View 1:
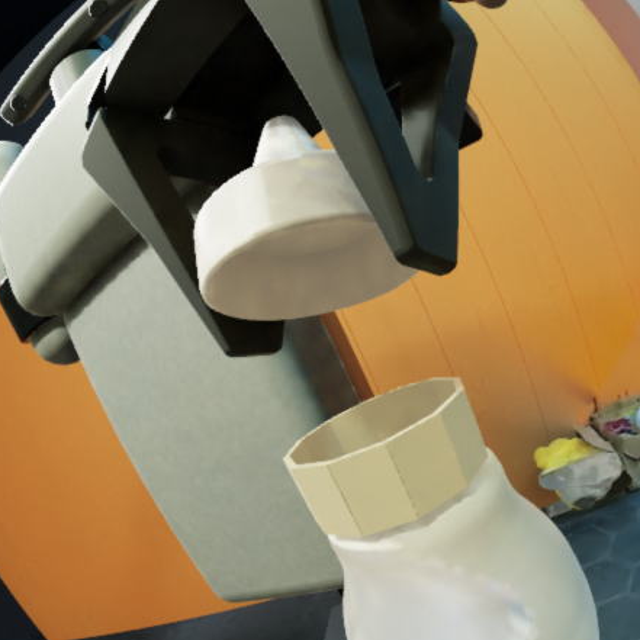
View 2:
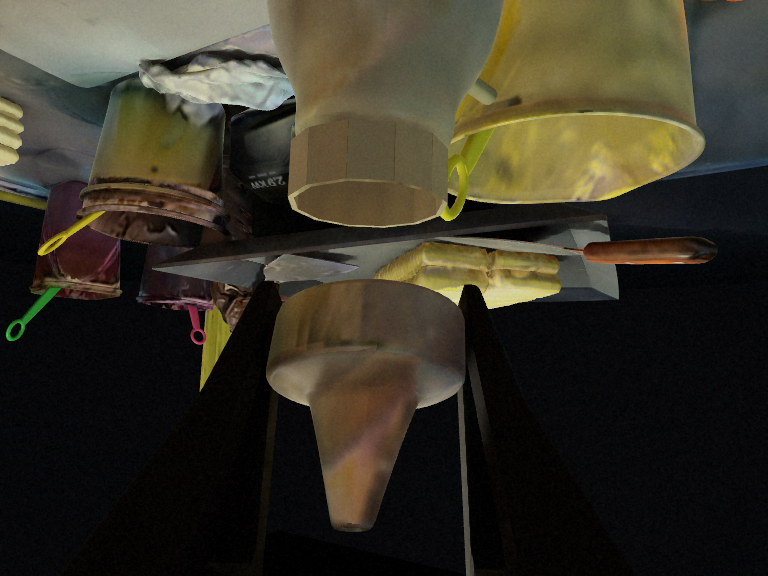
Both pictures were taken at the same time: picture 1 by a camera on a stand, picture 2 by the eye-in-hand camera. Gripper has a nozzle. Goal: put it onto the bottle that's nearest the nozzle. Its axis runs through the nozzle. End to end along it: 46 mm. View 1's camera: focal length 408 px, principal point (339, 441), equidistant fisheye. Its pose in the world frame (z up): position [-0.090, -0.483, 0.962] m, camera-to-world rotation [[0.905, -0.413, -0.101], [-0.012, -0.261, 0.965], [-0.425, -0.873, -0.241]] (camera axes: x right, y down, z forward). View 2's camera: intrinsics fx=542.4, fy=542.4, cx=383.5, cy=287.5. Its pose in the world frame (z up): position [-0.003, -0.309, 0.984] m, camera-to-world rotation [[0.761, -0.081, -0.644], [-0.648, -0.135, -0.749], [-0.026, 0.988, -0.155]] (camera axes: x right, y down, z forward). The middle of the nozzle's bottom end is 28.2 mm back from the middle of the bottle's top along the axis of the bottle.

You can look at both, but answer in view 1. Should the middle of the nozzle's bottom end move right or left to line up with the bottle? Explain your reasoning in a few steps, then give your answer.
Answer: Leading end at (315, 283), bottle at (371, 417)
Gap along the axis ≈ 28.2 mm
Pushed straight on, it lands at (378, 415)
Its miss has a component of 6.5 px right
Scale that way ≈ 5.07 px/mm
Offset = 6.5 / 5.07 = 1.3 mm
=> Left
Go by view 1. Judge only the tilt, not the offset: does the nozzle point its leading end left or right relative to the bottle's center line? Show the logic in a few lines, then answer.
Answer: Leading end at (315, 283)
30 mm back along its center line: (296, 165)
If it were straight, that would be at (252, 157)
The difference has a component of 37.4 px right
At about 4.85 px/mm, that's 37.4 / 4.85 = 7.7 mm
Its tail end leans asin(7.7 / 30) = 15° that way, so its leading end points left
=> Left
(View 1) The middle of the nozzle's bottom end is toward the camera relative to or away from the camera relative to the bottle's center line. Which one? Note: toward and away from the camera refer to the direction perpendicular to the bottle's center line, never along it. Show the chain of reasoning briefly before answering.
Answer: View 1: leading end at (315, 283), bottle at (371, 417)
View 2: leading end at (370, 320), bottle at (367, 206)
Let g be the gap along the axis, d the offset away from view 1's camera, and s the offset to the right in view 1
s ≈ 1.3 mm
In view 1 it looks 27.3 mm out along the axis: 0.97 g + 0.22 d = 27.3
In view 2 it looks 1.5 mm across the axis (right is positive): -0.68 d + 0.74 s = 1.5
Solving: g = 28.3 mm, d = -0.8 mm
=> Toward
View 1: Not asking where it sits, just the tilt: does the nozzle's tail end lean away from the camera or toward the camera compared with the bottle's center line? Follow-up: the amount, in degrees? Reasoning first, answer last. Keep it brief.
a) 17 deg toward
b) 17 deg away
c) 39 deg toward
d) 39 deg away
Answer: If it were straight, the nozzle would be seen about 97° from end-on
It's seen about 114° from end-on
Its tail end leans 114 - 97 = 17° away from the camera, so its leading end points toward the camera
=> b
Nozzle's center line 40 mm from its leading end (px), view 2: (366, 497)
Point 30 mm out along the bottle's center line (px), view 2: (363, 327)
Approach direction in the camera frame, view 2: [0.03, -0.99, 0.15]
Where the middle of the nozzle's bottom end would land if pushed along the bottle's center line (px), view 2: (374, 206)
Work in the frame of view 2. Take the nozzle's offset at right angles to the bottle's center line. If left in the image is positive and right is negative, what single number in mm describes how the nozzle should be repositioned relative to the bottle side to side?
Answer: +1.5 mm
